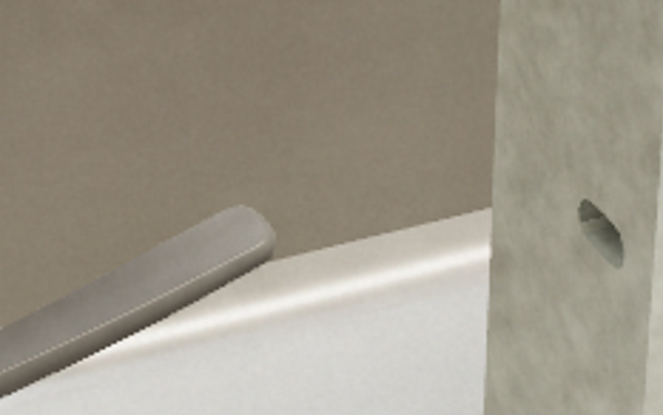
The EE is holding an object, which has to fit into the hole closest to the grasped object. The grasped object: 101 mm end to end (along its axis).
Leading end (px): [268, 224]
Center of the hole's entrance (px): [601, 233]
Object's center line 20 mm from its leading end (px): [52, 339]
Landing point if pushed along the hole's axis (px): [551, 155]
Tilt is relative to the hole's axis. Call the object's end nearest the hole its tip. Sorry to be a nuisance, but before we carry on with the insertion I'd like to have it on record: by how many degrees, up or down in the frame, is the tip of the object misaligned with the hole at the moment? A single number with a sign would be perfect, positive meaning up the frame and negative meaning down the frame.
+14°
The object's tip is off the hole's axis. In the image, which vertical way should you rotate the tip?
Down
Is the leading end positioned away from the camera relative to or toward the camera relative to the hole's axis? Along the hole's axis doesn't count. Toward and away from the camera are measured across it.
Away
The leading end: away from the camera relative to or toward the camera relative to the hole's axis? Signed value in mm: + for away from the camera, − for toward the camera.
+6
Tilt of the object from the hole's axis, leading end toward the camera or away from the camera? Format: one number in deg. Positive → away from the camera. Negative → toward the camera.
-10
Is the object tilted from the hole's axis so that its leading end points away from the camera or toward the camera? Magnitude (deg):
Toward, 10 degrees
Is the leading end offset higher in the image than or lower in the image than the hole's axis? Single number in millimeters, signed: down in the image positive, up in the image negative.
-7
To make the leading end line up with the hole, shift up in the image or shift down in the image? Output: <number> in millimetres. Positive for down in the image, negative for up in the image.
+7
